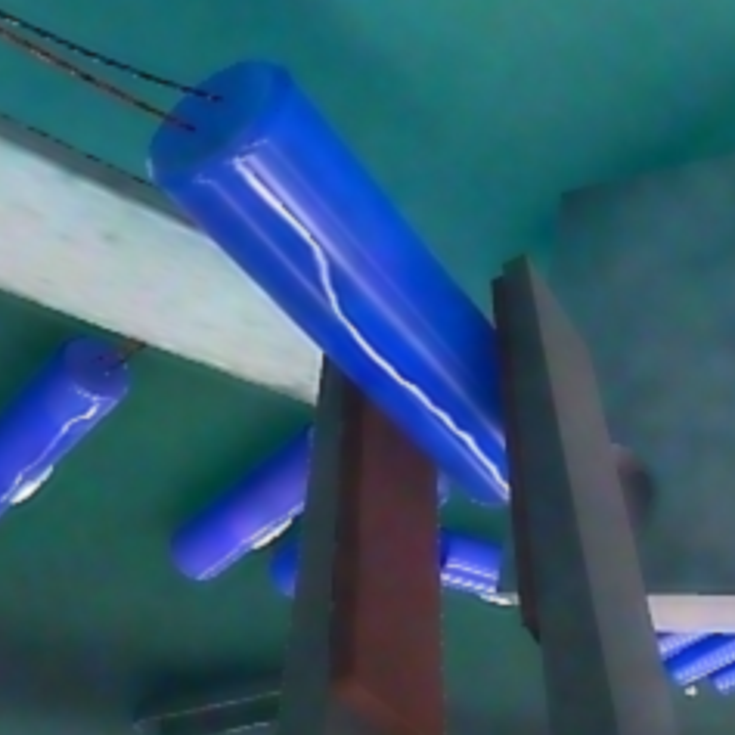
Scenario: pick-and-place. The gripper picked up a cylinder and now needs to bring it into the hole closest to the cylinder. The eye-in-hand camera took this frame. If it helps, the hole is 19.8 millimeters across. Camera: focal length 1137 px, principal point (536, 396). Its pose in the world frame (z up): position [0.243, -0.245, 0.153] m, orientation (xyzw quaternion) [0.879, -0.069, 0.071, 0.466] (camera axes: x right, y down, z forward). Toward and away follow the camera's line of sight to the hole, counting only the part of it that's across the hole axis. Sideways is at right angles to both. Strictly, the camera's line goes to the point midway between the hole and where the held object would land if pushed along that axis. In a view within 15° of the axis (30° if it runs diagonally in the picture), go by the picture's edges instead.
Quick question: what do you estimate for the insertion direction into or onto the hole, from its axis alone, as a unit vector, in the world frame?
[0.51, -0.86, 0.00]

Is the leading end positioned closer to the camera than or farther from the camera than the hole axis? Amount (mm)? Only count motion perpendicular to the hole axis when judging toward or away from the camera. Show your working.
Leading end at (514, 455), hole at (599, 501)
Gap along the axis ≈ 26.7 mm
Pushed straight in, it lands at (607, 512)
Its miss has a component of 12.3 px closer to the camera
Scale that way ≈ 5.01 px/mm
Offset = 12.3 / 5.01 = 2.5 mm
So: 2.5 mm closer

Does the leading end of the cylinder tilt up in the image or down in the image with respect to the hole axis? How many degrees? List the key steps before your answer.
Leading end at (514, 455)
50 mm back along its center line: (307, 224)
If it were straight, that would be at (264, 299)
The difference has a component of 87.7 px up in the image
At about 8.88 px/mm, that's 87.7 / 8.88 = 9.9 mm
Its back end leans asin(9.9 / 50) = 11° that way, so its leading end points down in the image
So: 11° down

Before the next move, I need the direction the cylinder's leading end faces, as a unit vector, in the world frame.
[0.39, -0.91, 0.16]
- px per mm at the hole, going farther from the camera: 5.0
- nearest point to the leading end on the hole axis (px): (507, 443)
